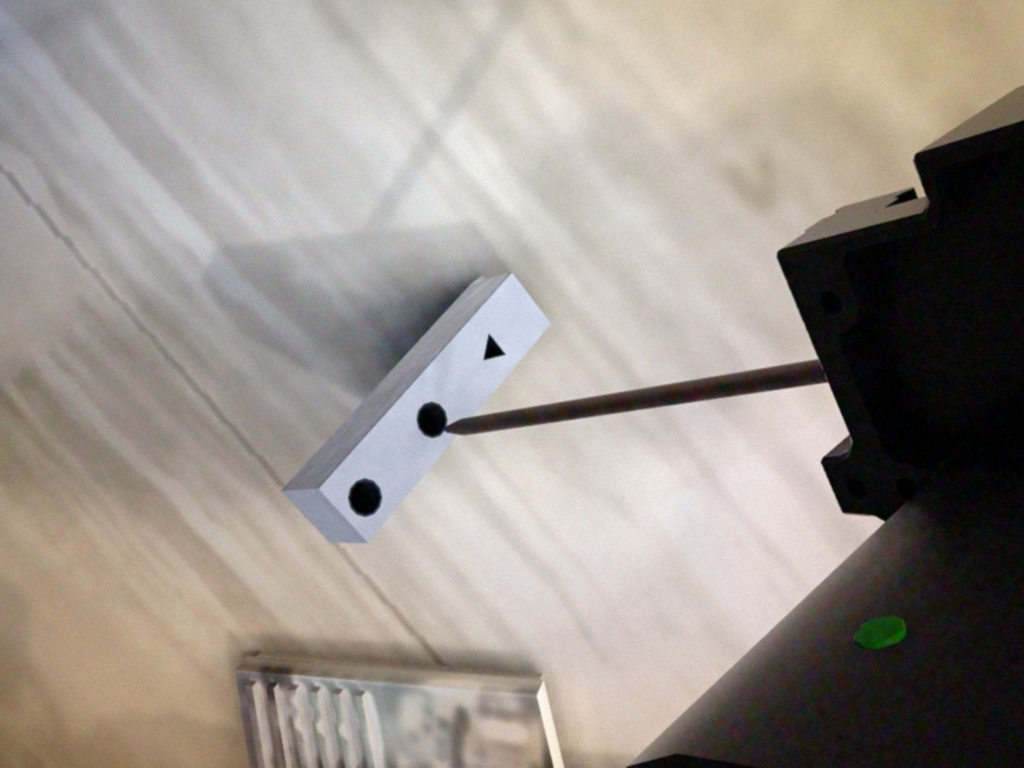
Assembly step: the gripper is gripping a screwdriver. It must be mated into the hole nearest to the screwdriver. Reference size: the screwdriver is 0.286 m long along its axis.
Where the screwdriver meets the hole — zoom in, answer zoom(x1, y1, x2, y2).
zoom(400, 360, 530, 490)
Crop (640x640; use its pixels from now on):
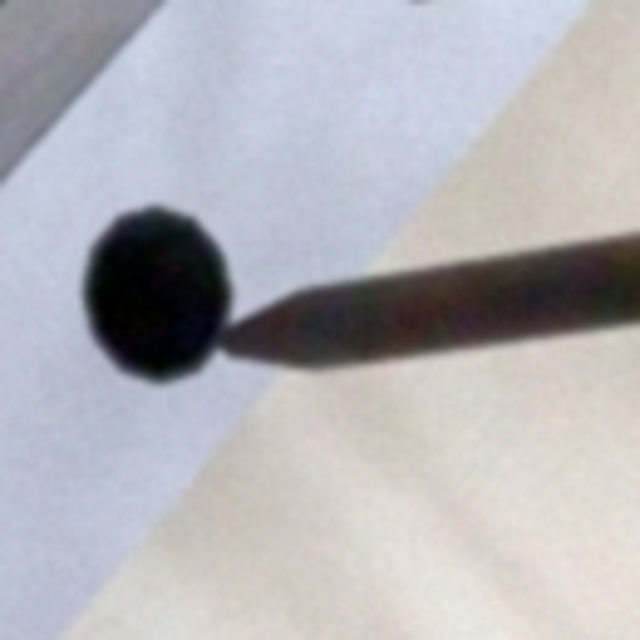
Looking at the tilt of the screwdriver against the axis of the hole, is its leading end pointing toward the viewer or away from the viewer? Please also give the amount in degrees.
toward, 3°
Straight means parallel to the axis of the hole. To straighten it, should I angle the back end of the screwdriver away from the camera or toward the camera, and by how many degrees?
Toward the camera, 3 degrees
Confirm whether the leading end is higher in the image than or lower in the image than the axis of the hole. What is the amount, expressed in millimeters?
lower, 3 mm
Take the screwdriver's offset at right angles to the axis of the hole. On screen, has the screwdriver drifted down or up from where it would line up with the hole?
Down
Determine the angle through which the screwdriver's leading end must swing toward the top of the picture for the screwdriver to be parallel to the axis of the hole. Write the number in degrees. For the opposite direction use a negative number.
1
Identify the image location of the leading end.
(223, 343)
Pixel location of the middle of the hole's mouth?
(158, 294)
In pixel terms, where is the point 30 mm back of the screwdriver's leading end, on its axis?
(547, 292)
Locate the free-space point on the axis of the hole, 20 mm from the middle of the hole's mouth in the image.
(346, 266)
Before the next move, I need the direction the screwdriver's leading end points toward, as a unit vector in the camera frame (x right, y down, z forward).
[-0.63, 0.12, 0.77]
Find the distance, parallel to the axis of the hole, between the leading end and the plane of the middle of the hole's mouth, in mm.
6 mm
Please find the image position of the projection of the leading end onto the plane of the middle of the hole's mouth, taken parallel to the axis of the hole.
(164, 351)
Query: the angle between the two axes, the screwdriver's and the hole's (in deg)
3°
